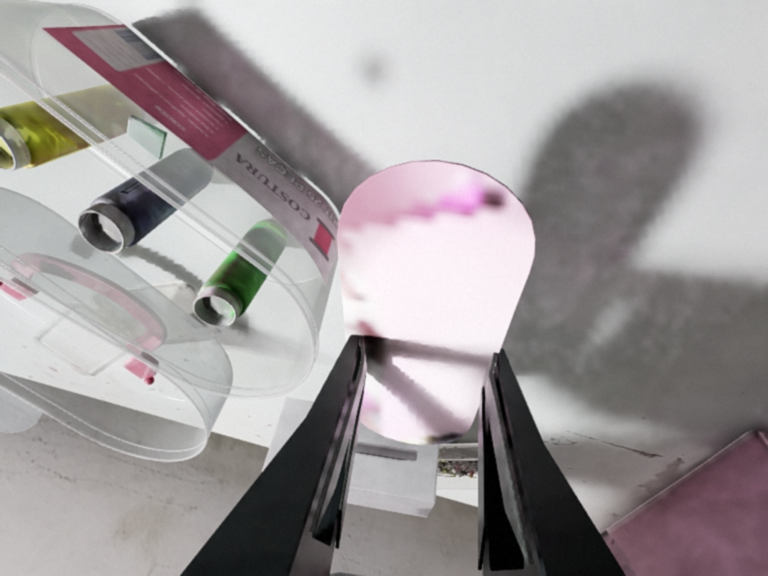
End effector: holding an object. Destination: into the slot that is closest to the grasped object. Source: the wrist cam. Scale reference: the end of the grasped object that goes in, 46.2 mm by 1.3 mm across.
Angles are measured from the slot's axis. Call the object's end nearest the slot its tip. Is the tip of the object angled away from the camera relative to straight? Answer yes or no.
no

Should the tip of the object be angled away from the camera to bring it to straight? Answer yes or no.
yes

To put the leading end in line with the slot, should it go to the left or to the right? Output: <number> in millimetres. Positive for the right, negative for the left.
-18.6

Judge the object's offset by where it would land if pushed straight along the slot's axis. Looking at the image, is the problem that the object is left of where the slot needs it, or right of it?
It's right of it.

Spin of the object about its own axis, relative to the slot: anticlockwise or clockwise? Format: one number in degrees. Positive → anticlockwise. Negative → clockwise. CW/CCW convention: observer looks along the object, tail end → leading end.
-2

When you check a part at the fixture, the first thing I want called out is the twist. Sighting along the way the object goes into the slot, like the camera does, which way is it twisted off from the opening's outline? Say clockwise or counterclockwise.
clockwise

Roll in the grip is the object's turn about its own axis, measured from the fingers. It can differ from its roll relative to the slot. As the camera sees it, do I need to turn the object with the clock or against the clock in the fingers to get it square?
against

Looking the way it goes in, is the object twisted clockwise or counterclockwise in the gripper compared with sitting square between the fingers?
It's twisted clockwise in the gripper.

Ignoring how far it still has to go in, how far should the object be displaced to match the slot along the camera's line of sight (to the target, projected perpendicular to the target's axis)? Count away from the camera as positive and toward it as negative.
+3.7 mm

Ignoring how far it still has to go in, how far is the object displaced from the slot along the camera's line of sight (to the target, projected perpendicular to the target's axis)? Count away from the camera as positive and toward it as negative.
-3.7 mm
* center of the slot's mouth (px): [365, 448]
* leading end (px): [406, 441]
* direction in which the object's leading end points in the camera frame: [-0.02, 0.71, 0.70]
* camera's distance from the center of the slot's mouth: 21.3 cm
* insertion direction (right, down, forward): [-0.02, 0.63, 0.78]
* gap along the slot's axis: 26.6 mm
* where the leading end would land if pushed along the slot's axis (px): [402, 459]
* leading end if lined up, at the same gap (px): [365, 429]
